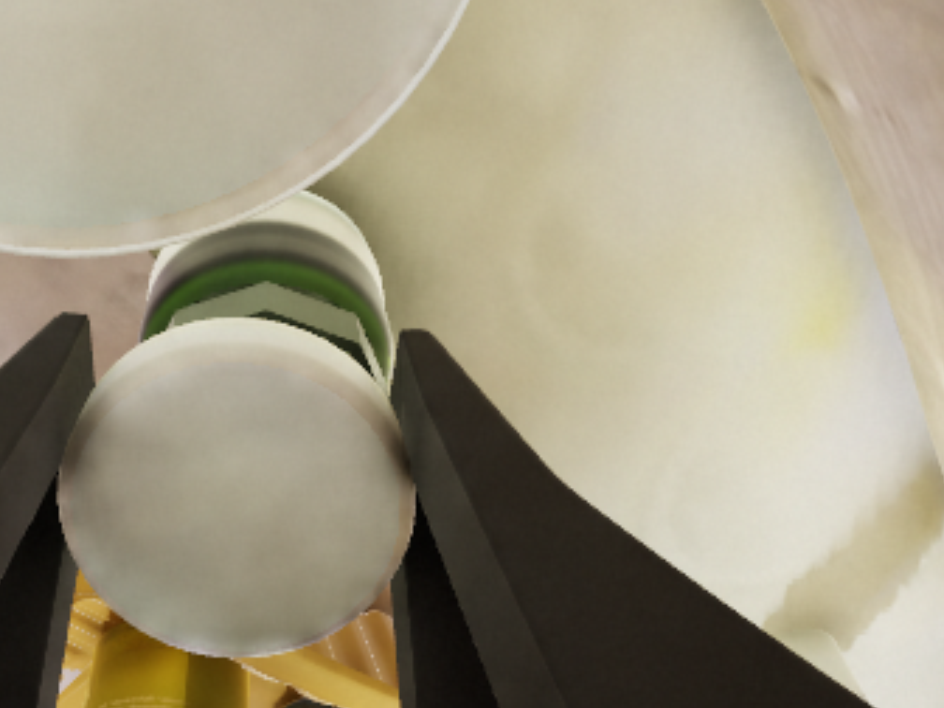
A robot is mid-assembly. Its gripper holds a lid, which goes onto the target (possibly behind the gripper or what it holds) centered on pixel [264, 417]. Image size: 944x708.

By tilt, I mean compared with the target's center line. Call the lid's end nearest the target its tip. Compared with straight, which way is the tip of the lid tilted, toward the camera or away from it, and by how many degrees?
Away from the camera, 16°
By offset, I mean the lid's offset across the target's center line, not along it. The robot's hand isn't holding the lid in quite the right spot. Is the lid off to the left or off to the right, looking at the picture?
It's off to the left.
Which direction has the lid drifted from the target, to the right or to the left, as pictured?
It has drifted to the left.
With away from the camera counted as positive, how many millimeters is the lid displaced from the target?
-2.0 mm
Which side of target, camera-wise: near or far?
Near.
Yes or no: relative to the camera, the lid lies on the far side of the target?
No
